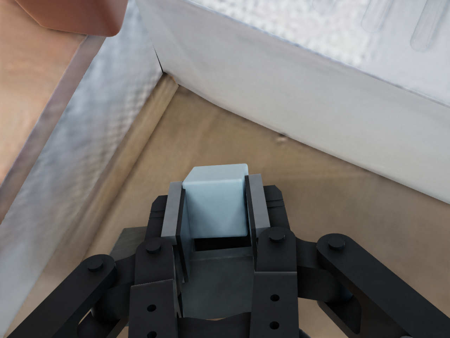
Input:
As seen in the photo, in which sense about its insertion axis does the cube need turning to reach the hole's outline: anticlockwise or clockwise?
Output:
anticlockwise
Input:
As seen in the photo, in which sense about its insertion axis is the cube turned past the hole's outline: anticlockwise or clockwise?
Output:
clockwise
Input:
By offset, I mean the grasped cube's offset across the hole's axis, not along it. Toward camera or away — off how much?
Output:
3.3 mm away from the camera.
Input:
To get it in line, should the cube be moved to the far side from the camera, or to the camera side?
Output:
To the camera side, 3.3 mm.
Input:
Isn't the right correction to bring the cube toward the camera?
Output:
Yes
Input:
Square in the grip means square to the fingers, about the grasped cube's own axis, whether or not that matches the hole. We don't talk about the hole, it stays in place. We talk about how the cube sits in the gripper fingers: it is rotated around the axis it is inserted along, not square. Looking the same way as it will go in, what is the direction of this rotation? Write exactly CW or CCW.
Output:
CW
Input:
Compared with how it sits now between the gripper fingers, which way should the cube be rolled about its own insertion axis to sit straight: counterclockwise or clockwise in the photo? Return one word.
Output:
counterclockwise
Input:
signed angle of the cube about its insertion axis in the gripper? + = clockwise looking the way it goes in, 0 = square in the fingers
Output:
+7°
